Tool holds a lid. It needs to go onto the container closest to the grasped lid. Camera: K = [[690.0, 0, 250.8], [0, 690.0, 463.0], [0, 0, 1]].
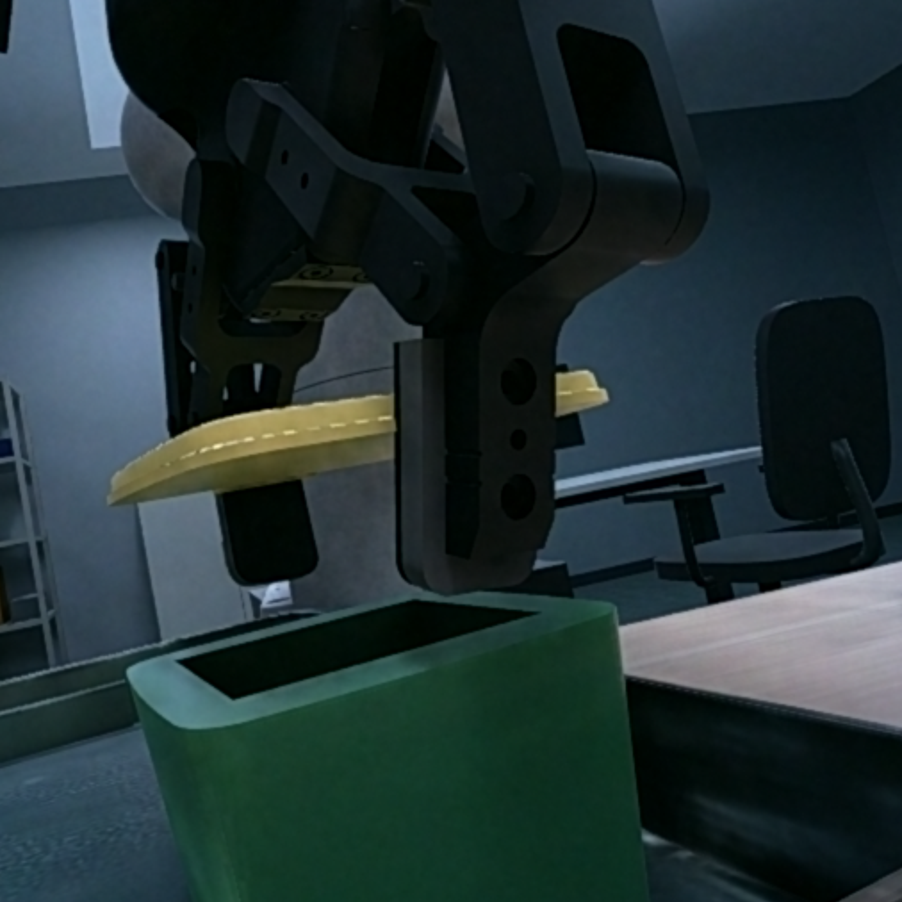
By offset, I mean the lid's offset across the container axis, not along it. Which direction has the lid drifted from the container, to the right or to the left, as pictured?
It has drifted to the right.
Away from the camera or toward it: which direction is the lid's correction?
Toward the camera.
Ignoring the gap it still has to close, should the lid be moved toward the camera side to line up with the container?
Yes
